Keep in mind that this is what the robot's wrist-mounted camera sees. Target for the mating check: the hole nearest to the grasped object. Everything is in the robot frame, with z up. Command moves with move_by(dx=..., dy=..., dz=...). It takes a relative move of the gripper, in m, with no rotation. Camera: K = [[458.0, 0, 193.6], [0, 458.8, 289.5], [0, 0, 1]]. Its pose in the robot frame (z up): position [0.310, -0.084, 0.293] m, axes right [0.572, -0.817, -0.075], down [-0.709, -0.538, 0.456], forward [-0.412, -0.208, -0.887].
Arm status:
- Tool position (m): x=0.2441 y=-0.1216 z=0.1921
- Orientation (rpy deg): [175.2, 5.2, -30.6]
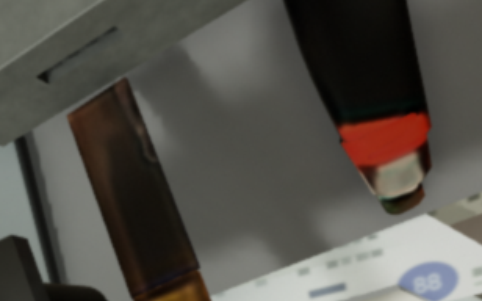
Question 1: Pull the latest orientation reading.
[175.2, 5.2, -30.6]
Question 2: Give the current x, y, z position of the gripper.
x=0.2441 y=-0.1216 z=0.1921
